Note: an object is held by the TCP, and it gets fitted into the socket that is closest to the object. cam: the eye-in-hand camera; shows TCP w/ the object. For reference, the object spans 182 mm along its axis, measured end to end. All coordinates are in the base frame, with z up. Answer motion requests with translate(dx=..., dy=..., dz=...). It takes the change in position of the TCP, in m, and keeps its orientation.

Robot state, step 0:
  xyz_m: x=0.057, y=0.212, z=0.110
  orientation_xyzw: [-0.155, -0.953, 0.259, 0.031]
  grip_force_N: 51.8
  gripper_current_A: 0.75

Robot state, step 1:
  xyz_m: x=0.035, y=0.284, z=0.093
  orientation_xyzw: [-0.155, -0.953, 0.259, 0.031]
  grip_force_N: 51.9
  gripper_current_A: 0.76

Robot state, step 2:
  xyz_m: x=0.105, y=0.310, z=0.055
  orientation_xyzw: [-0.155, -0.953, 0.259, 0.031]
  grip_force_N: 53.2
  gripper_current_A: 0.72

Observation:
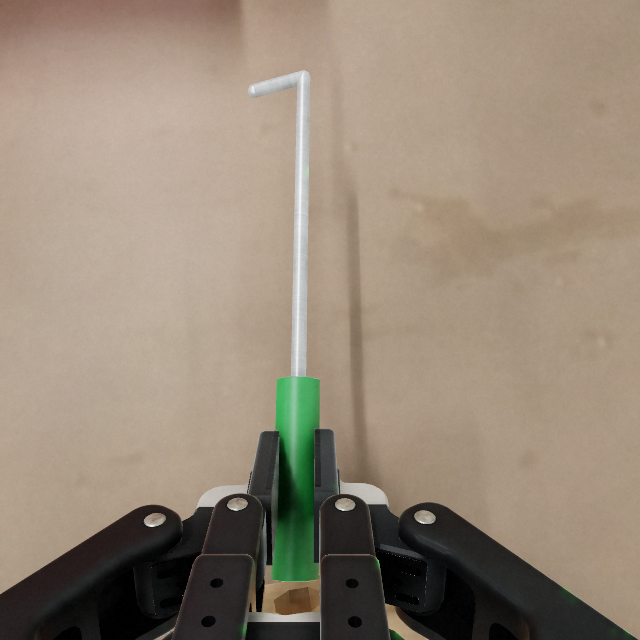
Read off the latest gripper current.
0.72 A
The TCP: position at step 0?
x=0.057, y=0.212, z=0.110
